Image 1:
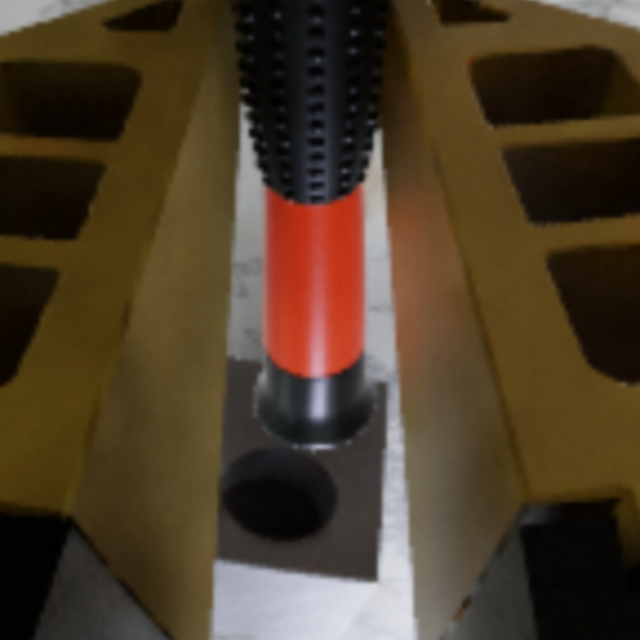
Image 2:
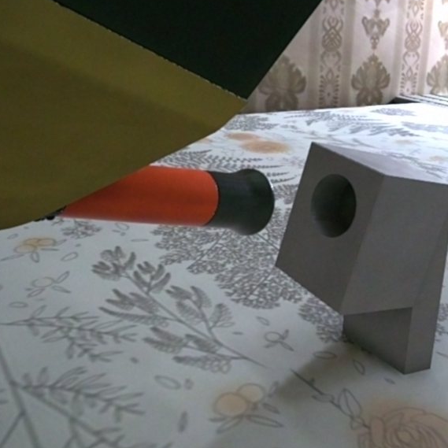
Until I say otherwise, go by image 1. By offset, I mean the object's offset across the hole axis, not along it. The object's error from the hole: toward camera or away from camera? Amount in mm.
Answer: Away from camera, 0.9 mm.
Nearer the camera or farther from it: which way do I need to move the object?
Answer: Nearer the camera.
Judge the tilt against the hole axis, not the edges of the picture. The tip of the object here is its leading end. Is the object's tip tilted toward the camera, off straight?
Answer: No.
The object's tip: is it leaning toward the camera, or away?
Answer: away
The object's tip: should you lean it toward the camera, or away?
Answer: toward
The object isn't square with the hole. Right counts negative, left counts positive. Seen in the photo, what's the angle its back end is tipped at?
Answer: 10°
